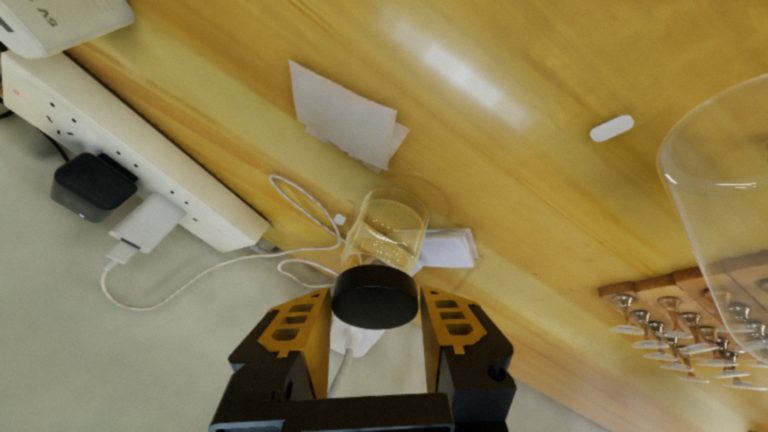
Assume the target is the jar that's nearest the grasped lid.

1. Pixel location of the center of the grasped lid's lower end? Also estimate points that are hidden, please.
(375,288)
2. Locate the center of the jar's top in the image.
(373,272)
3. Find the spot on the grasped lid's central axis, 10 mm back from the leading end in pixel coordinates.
(375,304)
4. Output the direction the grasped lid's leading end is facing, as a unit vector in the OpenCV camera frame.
[0.02, -0.70, 0.72]
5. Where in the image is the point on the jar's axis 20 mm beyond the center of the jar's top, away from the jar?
(362,301)
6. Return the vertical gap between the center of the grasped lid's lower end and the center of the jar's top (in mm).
12
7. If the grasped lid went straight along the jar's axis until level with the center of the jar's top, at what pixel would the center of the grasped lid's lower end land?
(381,271)
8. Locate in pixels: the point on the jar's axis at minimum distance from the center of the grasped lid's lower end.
(367,289)
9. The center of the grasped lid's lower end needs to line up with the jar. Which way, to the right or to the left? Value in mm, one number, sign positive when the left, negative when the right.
5
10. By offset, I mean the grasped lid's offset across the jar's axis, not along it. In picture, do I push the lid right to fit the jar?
No
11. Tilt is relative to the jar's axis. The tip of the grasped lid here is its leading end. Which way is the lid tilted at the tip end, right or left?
Left
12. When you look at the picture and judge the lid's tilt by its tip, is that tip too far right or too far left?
The tip is too far left.
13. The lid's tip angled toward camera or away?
away
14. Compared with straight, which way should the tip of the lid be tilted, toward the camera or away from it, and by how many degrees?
Toward the camera, 9°
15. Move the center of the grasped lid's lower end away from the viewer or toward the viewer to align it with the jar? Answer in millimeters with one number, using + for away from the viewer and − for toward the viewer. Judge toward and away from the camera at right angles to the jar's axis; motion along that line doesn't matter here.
5
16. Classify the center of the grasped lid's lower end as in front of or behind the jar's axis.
in front
